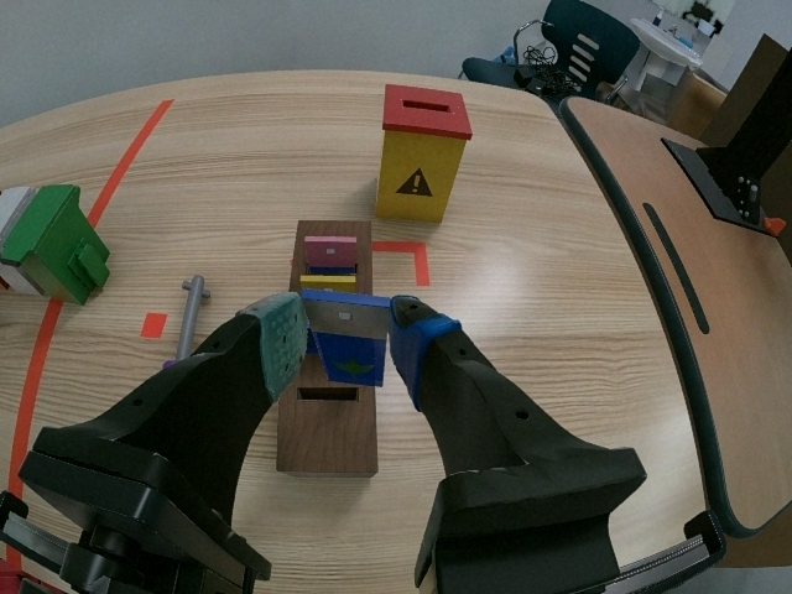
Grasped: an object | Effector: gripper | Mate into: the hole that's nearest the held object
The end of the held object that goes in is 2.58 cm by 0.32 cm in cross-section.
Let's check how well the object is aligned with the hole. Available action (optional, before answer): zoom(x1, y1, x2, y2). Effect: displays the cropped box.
zoom(220, 240, 440, 460)
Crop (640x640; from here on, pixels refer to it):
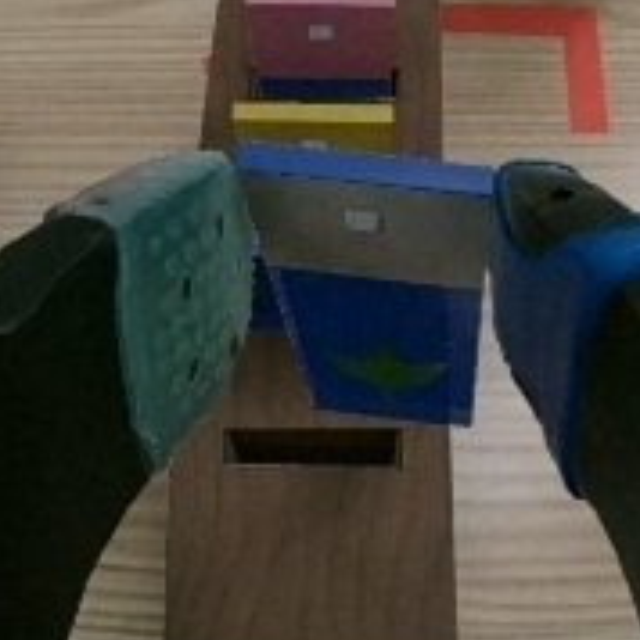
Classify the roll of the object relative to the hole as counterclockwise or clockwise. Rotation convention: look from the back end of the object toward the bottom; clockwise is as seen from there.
Clockwise
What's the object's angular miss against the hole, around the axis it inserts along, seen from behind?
8 degrees clockwise
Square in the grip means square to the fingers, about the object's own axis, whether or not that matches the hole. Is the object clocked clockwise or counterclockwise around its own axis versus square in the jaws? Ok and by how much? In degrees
7° clockwise
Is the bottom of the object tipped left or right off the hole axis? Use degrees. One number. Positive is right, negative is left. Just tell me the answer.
+3
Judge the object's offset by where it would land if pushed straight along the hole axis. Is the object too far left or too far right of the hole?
right
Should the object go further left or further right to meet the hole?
left
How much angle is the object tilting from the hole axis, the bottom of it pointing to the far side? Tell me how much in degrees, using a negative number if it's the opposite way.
-1
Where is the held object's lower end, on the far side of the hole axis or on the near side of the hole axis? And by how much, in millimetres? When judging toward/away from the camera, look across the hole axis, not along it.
4.6 mm to the far side
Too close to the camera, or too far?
Too far.
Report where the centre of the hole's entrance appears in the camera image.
(310, 448)
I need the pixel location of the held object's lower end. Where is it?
(393, 410)
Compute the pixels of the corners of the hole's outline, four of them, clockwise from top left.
(223, 427), (398, 430), (399, 468), (221, 465)
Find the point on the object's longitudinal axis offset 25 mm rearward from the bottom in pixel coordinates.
(386, 354)
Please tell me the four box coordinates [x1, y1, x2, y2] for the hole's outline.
[221, 427, 399, 468]
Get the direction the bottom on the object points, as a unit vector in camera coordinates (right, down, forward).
[-0.06, 0.52, 0.85]
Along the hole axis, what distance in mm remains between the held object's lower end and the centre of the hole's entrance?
3.3 mm
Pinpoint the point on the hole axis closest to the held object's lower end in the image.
(309, 443)
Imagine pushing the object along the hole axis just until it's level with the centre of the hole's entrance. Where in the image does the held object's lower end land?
(393, 416)
